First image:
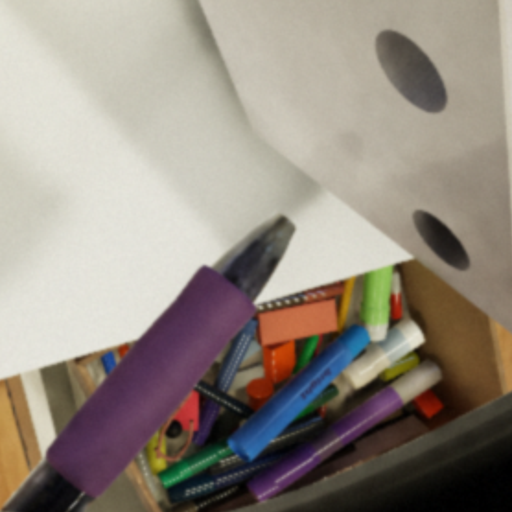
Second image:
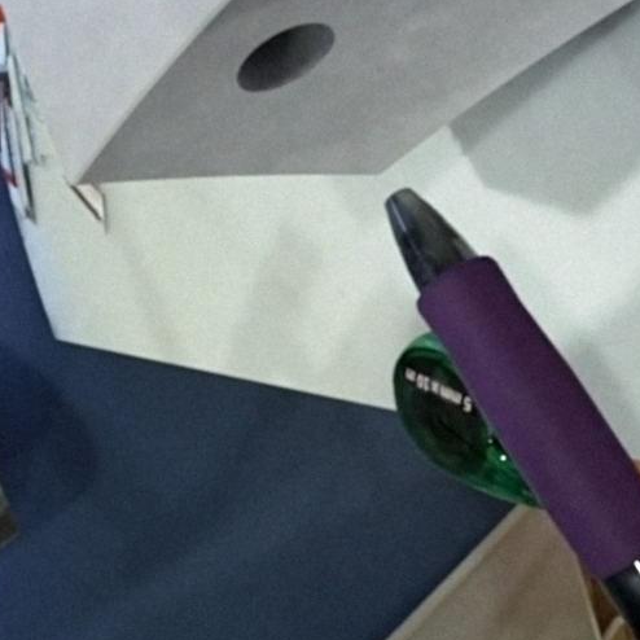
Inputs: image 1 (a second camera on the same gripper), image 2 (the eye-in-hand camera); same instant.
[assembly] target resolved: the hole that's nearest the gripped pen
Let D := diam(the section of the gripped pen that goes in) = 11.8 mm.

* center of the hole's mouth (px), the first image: (410, 72)
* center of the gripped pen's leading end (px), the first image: (285, 220)
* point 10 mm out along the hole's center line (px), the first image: (360, 114)
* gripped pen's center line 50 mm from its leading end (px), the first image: (87, 457)
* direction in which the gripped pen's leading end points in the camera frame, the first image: [0.64, -0.77, -0.04]
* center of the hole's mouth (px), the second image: (286, 58)
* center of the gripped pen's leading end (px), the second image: (398, 197)
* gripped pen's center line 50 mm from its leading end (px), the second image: (612, 527)
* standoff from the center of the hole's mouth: 29 mm
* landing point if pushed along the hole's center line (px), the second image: (301, 32)
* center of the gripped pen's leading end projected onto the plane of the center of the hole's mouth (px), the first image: (425, 103)

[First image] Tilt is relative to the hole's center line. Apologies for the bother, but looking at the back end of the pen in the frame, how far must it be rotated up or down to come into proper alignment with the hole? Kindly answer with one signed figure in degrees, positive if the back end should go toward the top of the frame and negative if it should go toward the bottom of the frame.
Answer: +10°

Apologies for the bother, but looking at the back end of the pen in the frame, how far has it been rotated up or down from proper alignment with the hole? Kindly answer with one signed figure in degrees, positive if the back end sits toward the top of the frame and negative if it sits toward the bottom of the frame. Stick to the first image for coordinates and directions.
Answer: -10°

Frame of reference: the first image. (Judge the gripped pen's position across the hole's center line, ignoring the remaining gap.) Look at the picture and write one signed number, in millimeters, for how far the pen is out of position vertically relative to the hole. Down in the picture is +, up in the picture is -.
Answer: +5 mm

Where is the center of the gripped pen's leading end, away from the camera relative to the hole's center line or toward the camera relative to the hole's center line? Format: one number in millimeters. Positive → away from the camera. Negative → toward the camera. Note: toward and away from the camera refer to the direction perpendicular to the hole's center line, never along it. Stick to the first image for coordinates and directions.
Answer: 3

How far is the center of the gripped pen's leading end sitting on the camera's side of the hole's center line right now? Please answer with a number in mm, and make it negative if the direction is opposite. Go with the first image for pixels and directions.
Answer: -3
